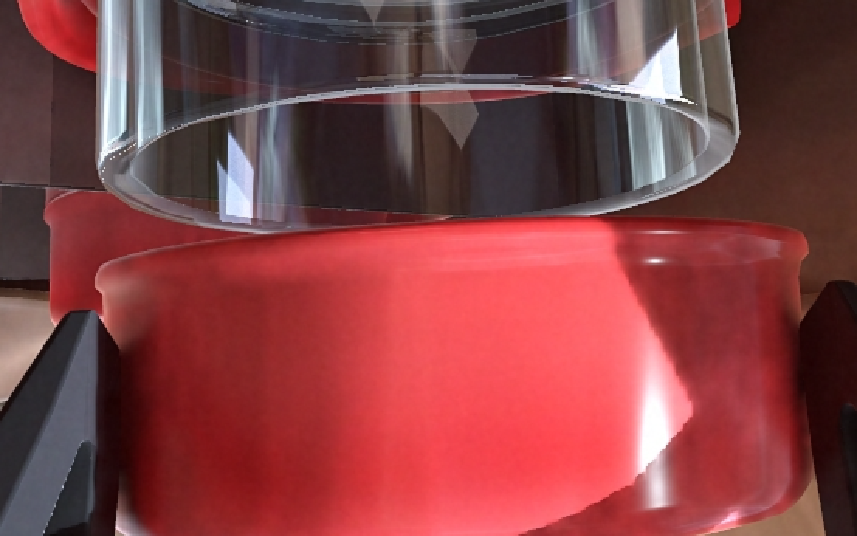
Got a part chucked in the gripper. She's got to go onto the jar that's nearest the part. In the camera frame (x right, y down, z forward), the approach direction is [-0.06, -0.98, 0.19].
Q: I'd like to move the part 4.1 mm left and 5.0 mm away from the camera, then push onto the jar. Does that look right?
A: No. That move goes the wrong way. Tilt the part's rear end 2.8 degrees toward the camera, pivoting on its leading end. Move the part 4.1 mm left and 5.0 mm toward the camera. Then slide it straight on.
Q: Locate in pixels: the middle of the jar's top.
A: [425, 184]
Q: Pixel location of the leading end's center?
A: [455, 264]
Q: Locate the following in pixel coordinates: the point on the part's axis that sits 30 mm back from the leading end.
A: [464, 451]
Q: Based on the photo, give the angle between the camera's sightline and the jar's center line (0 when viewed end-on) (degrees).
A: 77.3 degrees
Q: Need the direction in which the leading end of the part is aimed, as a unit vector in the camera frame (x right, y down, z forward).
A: [-0.05, -0.99, 0.14]
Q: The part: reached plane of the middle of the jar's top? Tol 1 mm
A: No
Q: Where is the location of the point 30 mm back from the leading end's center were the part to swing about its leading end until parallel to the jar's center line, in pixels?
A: [466, 451]
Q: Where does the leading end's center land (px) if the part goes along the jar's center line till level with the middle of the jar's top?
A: [451, 189]
